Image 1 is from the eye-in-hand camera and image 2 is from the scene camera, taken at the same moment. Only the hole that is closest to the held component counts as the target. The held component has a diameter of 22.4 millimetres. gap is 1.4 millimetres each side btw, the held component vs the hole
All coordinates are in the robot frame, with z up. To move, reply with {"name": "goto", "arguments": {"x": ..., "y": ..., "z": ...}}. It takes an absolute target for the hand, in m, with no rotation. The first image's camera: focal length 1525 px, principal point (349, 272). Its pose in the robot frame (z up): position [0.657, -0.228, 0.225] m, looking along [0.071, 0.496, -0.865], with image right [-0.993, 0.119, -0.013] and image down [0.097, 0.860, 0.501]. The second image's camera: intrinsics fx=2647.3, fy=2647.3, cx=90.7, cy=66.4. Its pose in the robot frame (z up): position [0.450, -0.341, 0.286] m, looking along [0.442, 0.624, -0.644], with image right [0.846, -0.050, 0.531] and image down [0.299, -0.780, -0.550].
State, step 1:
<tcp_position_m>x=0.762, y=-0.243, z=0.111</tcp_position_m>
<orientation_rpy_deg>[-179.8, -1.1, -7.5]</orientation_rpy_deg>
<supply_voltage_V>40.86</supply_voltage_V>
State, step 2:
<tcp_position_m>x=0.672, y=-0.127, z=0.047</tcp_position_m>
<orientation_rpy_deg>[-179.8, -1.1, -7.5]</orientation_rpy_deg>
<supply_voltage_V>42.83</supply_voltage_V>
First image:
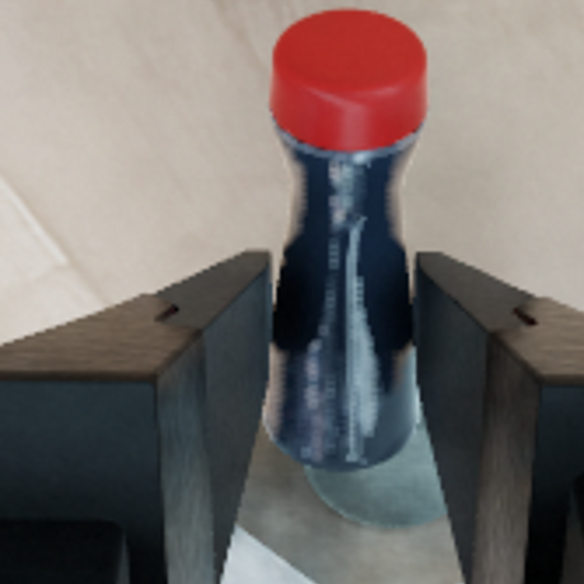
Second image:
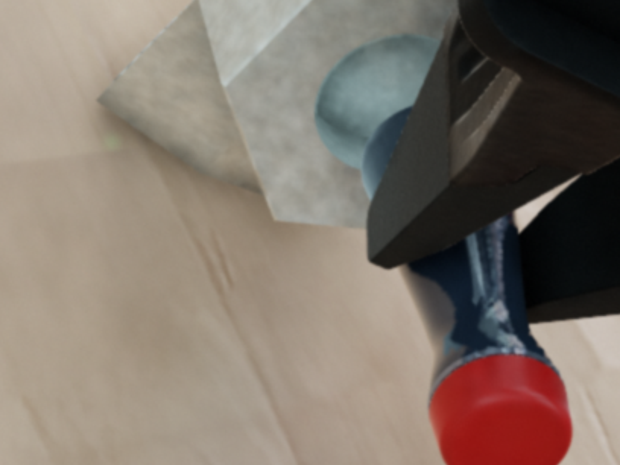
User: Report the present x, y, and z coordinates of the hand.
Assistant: x=0.672, y=-0.127, z=0.047

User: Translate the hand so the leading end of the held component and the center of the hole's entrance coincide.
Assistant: {"name": "goto", "arguments": {"x": 0.666, "y": -0.120, "z": 0.048}}

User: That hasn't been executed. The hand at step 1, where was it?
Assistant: x=0.762, y=-0.243, z=0.111
